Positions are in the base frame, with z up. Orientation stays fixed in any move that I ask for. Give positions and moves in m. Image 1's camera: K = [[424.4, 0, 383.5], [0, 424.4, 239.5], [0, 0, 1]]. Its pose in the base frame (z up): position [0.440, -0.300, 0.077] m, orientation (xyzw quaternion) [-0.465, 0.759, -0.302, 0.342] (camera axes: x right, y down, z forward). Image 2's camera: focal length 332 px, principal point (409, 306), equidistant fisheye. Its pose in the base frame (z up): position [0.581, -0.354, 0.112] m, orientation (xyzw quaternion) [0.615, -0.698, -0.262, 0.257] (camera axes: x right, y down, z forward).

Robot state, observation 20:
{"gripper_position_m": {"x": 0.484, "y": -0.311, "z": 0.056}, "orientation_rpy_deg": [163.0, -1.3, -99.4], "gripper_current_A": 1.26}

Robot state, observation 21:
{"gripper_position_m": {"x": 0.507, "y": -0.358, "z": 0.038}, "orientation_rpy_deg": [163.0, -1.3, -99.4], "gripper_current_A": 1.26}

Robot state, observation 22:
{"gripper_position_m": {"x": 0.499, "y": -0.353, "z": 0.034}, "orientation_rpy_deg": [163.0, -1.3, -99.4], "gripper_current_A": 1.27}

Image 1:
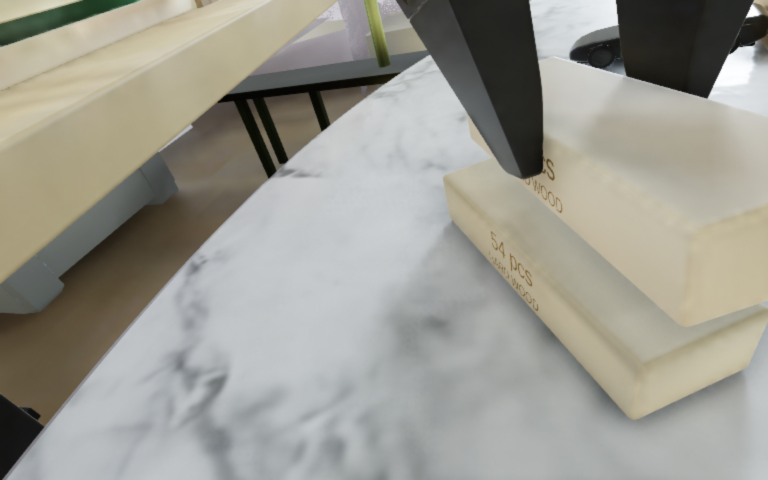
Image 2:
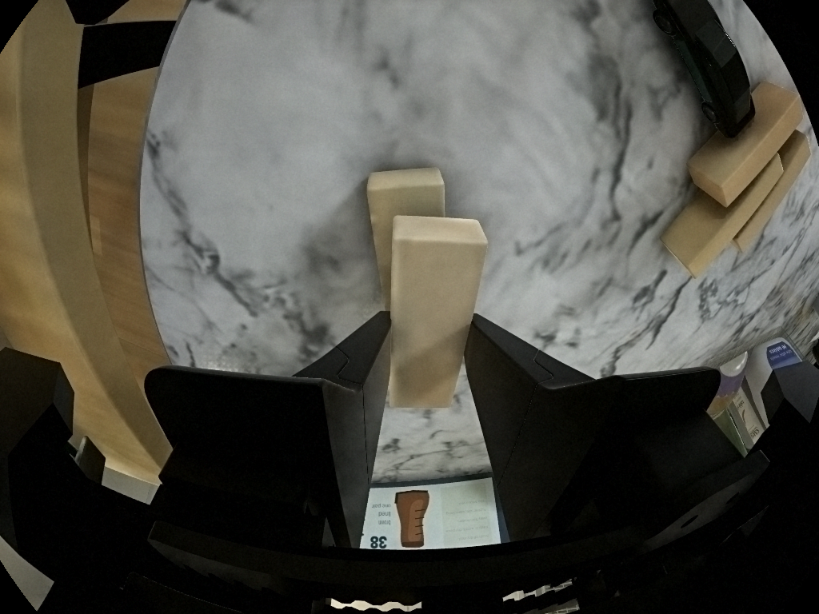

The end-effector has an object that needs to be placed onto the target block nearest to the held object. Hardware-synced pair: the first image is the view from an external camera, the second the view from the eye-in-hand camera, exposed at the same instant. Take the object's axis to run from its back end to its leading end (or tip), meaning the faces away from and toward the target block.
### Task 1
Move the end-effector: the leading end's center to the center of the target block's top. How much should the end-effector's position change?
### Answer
{"x": 0.007, "y": 0.003, "z": -0.012}

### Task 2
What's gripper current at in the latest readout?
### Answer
1.27 A
